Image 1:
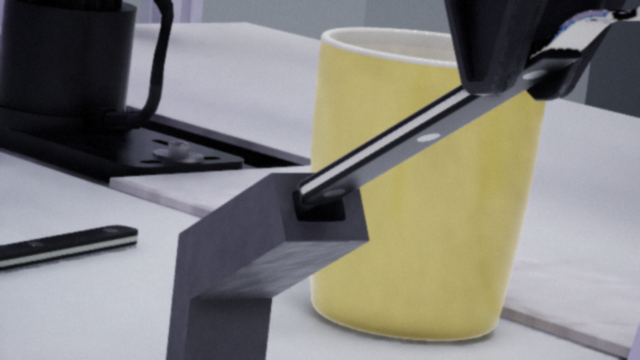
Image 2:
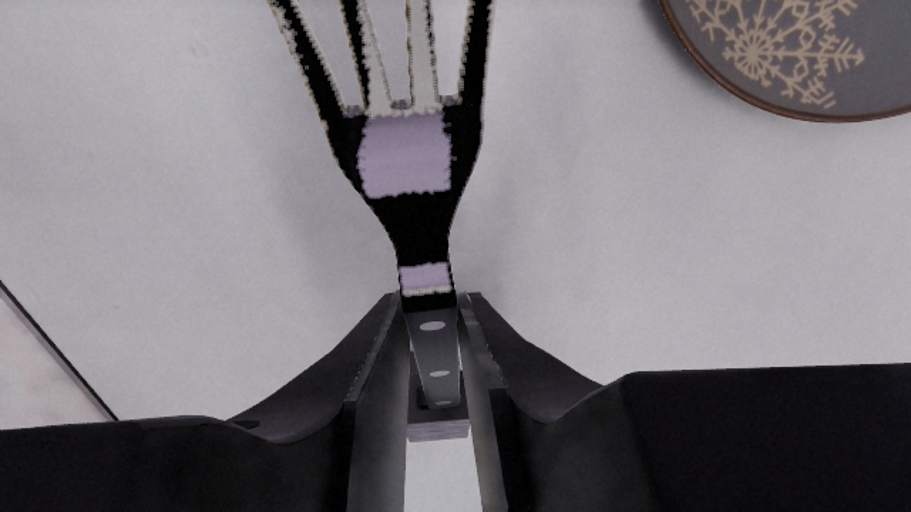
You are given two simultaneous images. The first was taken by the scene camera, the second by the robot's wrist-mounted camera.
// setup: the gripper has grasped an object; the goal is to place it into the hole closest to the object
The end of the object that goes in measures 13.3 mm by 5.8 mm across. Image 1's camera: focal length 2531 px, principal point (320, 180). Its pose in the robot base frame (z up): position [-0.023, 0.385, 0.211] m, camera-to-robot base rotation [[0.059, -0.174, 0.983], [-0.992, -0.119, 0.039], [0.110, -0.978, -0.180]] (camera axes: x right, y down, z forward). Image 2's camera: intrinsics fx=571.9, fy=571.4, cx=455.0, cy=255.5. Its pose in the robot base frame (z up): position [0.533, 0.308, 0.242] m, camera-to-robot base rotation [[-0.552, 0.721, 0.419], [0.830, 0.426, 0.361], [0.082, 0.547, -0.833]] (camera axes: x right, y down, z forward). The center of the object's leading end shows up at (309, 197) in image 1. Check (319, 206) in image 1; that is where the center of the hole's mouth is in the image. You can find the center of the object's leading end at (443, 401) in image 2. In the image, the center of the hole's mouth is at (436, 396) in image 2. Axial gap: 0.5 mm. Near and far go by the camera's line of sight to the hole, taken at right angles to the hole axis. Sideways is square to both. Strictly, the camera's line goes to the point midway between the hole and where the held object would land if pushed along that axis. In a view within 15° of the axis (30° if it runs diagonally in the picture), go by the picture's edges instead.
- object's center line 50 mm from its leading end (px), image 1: (408, 138)
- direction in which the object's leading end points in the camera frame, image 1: [-0.53, 0.32, 0.79]
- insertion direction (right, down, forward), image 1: [-0.52, 0.33, 0.79]
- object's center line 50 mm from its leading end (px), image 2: (439, 371)
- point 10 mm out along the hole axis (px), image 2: (435, 391)
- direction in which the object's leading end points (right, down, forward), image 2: [0.01, 0.43, 0.90]
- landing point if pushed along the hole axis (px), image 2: (443, 402)
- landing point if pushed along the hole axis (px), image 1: (308, 197)
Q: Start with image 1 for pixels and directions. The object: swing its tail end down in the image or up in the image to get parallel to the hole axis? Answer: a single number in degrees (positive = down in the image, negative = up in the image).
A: -0.9
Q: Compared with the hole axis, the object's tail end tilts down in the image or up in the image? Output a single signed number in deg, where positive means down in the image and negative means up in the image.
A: +0.9
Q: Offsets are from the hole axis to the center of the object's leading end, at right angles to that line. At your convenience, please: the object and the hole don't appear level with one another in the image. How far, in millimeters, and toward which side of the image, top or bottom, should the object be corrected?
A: Toward the bottom, 3.6 mm
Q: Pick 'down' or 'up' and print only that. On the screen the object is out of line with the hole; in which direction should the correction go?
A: down
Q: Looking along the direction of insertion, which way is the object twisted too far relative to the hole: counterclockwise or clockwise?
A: counterclockwise
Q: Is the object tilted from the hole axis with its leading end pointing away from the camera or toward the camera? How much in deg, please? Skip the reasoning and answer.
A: toward, 0.4 degrees
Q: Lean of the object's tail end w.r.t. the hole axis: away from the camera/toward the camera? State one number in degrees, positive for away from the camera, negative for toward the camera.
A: +0.4
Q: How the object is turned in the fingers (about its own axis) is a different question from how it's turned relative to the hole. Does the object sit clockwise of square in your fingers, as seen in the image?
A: No
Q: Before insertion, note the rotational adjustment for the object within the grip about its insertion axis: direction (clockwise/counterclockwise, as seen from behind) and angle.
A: Clockwise, 3.1°
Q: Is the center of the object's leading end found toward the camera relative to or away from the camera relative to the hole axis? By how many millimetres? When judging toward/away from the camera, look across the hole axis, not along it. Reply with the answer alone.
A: toward, 1.6 mm
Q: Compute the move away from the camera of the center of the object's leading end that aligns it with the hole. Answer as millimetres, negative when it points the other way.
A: +1.6
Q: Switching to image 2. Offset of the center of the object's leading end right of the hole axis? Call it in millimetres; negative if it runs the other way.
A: +3.2
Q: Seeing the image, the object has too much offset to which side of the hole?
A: The right
